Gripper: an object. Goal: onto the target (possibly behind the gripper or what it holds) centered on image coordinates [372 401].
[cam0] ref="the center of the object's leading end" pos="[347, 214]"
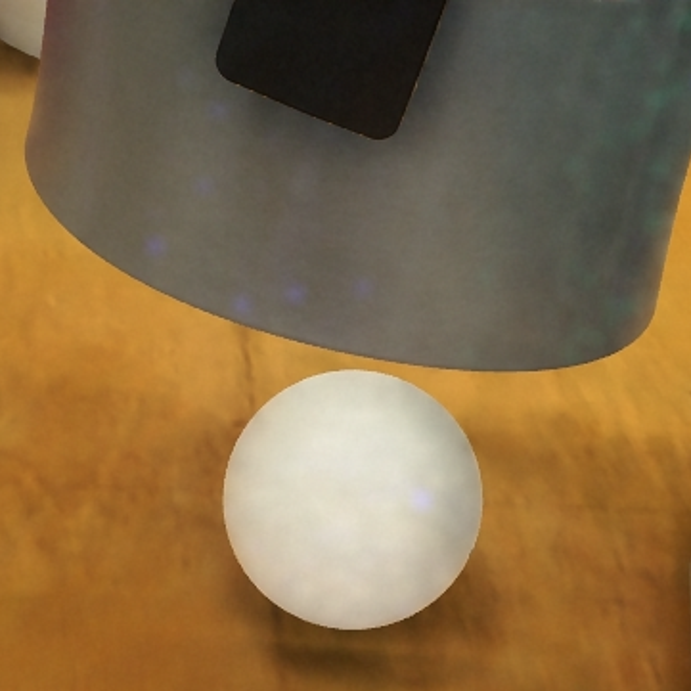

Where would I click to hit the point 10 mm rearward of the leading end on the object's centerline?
[363, 147]

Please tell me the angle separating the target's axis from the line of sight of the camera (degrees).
53°

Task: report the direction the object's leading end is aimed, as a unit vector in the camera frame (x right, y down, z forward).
[-0.25, 0.86, 0.44]

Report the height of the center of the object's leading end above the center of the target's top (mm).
32.1 mm

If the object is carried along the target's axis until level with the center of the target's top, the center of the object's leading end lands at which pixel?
[314, 395]

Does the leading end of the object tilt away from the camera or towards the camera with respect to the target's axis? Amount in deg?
Towards, 12°

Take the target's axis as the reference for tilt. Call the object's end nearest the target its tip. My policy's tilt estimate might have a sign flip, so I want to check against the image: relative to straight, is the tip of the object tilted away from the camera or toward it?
The tip is tilted toward the camera.

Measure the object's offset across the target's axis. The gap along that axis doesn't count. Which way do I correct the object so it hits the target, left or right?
right

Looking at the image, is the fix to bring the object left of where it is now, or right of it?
The fix is to bring it right.

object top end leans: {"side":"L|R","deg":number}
{"side":"R","deg":3}

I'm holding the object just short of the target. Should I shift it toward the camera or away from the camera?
I should shift it away from the camera.

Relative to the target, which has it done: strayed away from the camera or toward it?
toward

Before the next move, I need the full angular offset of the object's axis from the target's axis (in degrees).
12°
